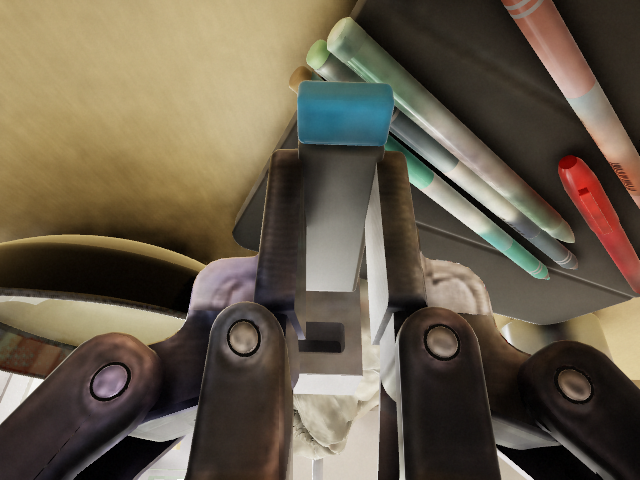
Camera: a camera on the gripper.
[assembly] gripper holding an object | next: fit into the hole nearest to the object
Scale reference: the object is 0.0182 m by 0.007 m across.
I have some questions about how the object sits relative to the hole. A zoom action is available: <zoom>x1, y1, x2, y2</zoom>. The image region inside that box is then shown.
<zoom>200, 110, 500, 410</zoom>
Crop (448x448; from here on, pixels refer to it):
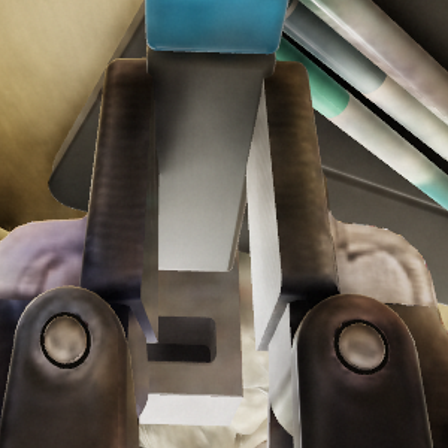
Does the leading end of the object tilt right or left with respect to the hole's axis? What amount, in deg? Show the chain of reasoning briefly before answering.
Leading end at (191, 259)
50 mm back along its center line: (206, 96)
If it were straight, that would be at (203, 115)
The difference has a component of 2.7 px right
At about 6.55 px/mm, that's 2.7 / 6.55 = 0.4 mm
Its back end leans asin(0.4 / 50) = 0° that way
So: 0°
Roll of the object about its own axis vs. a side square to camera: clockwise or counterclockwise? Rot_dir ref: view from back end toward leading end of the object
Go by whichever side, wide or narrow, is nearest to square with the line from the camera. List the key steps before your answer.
Across its leading end, its midline runs from (151, 258) to (232, 260)
Square to the camera, that would run from (151, 255) to (232, 263)
So it's rolled about 4° counterclockwise
So: counterclockwise
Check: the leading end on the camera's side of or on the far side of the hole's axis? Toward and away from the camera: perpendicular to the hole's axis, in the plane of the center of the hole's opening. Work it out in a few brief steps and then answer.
Leading end at (191, 259), hole at (172, 338)
Gap along the axis ≈ 33.0 mm
Pushed straight in, it lands at (187, 311)
Its miss has a component of 27.4 px away from the camera
Scale that way ≈ 3.58 px/mm
Offset = 27.4 / 3.58 = 7.7 mm
So: far side
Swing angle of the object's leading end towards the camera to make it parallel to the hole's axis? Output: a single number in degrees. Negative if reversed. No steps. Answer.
-5
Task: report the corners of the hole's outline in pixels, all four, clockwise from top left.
(129, 315), (216, 317), (216, 363), (126, 360)
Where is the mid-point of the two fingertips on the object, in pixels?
(205, 99)
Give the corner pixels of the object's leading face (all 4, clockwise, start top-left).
(152, 245), (231, 247), (232, 274), (150, 272)
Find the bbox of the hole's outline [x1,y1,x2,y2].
[126, 315, 216, 363]
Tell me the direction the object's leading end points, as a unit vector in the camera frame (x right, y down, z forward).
[-0.03, 0.60, 0.80]
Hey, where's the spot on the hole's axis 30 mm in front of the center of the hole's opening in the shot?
(173, 295)
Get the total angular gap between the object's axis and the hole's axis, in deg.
5
